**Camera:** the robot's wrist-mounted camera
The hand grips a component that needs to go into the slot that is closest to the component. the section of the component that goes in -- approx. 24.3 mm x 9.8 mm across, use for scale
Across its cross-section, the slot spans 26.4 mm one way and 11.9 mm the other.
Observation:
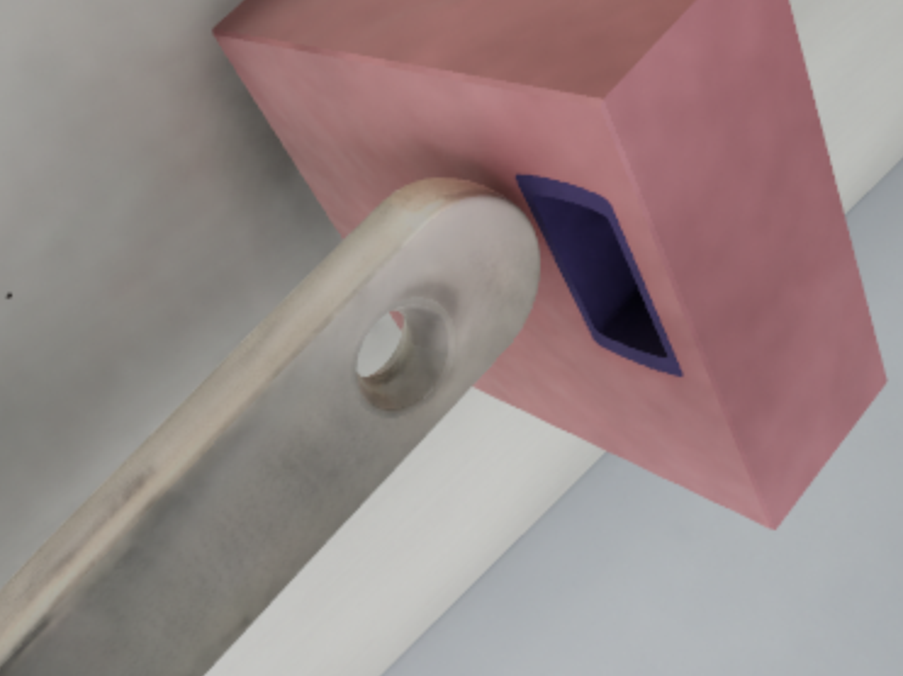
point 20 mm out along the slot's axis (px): x=498, y=395
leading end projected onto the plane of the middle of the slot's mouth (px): x=513, y=205
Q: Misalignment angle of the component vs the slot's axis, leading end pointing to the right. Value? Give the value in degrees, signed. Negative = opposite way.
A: 0.9
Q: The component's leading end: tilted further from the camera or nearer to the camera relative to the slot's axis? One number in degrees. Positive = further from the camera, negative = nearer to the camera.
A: -5.2
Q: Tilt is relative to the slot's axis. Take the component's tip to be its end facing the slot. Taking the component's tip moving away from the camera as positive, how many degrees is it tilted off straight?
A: -5.2°
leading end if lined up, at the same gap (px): x=597, y=282
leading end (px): x=509, y=209
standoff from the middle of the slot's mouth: 1 mm
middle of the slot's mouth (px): x=601, y=278
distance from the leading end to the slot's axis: 14 mm
